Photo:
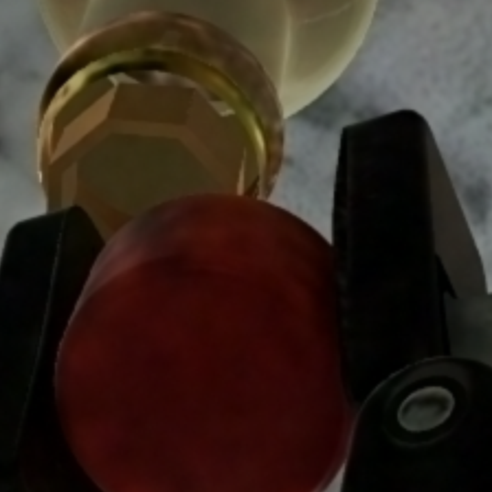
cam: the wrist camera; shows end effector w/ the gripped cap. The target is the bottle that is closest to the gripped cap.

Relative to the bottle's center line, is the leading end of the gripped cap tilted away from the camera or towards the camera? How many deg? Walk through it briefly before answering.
Leading end at x=224, y=326
10 mm back along its center line: x=210, y=380
If it were straight, that would be at x=213, y=383
The difference has a component of 2.2 px towards the camera
At about 11.02 px/mm, that's 2.2 / 11.02 = 0.2 mm
Its rear end leans asin(0.2 / 10) = 1° that way, so its leading end points away from the camera
So: 1 degree away
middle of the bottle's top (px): x=141, y=209
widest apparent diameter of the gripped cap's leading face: 288 px
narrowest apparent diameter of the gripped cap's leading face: 258 px
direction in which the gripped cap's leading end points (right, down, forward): [0.12, -0.31, 0.94]
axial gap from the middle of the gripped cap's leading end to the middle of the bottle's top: 23.0 mm
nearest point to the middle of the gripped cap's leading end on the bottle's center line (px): x=108, y=318
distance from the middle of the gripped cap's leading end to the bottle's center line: 9.9 mm
